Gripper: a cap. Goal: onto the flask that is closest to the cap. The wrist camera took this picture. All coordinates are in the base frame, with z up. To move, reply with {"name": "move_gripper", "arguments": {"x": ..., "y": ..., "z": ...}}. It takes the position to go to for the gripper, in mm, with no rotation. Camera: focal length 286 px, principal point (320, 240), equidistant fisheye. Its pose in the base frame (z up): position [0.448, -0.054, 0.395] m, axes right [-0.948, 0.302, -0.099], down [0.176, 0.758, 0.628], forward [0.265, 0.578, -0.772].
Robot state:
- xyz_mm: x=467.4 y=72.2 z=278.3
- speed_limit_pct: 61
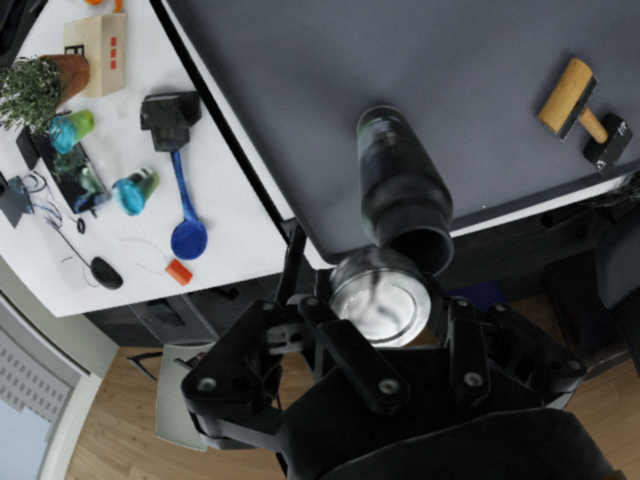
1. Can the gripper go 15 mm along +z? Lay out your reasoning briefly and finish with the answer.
Now at x=467.4 y=72.2 z=278.3
Move by x=0.0 y=0.0 z=15.0
x: 467.4 + 0.0 = 467.4
y: 72.2 + 0.0 = 72.2
z: 278.3 + 15.0 = 293.3
So: {"name": "move_gripper", "arguments": {"x": 467.4, "y": 72.2, "z": 293.3}}
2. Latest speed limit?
61%
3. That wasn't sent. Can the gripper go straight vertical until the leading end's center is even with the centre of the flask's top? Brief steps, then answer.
Now at x=467.4 y=72.2 z=278.3
Move by x=0.0 y=0.0 z=-22.6
x: 467.4 + 0.0 = 467.4
y: 72.2 + 0.0 = 72.2
z: 278.3 - 22.6 = 255.7
So: {"name": "move_gripper", "arguments": {"x": 467.4, "y": 72.2, "z": 255.7}}
